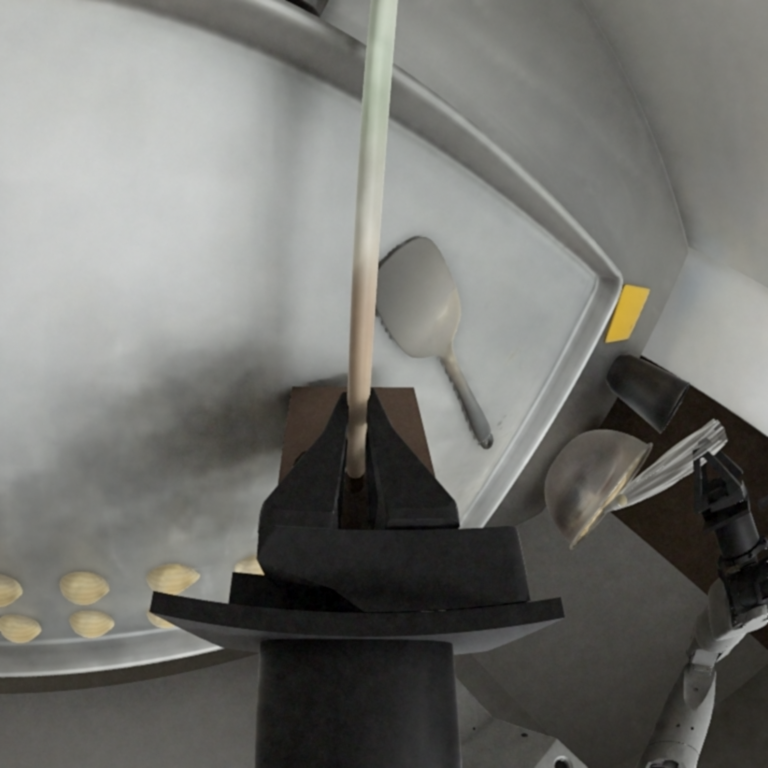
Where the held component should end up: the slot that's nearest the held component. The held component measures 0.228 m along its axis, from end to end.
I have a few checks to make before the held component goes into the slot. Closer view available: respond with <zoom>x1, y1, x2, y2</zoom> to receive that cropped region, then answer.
<zoom>210, 230, 510, 530</zoom>
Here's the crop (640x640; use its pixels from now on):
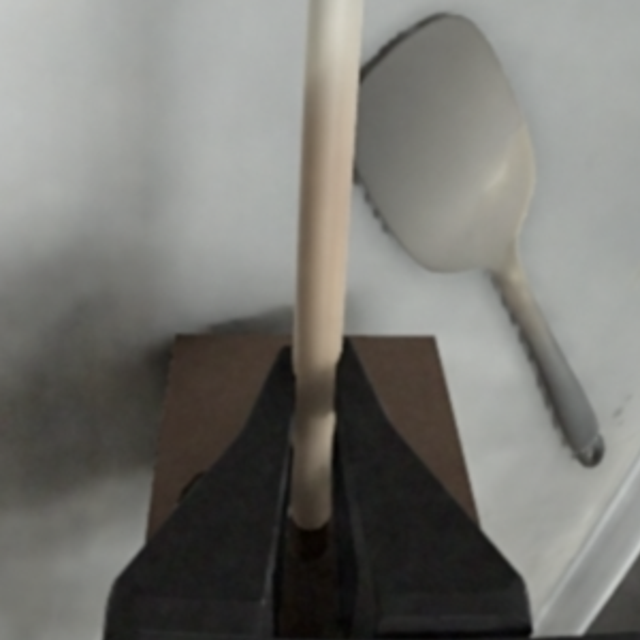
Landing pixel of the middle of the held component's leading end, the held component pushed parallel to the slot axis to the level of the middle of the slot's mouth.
(310, 513)
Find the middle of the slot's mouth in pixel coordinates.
(311, 514)
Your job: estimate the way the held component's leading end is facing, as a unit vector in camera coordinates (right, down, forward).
[-0.07, 0.88, 0.47]
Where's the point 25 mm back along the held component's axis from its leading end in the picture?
(314, 412)
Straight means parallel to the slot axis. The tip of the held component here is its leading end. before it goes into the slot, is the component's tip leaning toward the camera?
yes
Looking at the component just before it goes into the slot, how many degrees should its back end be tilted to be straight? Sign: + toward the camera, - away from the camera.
+8°
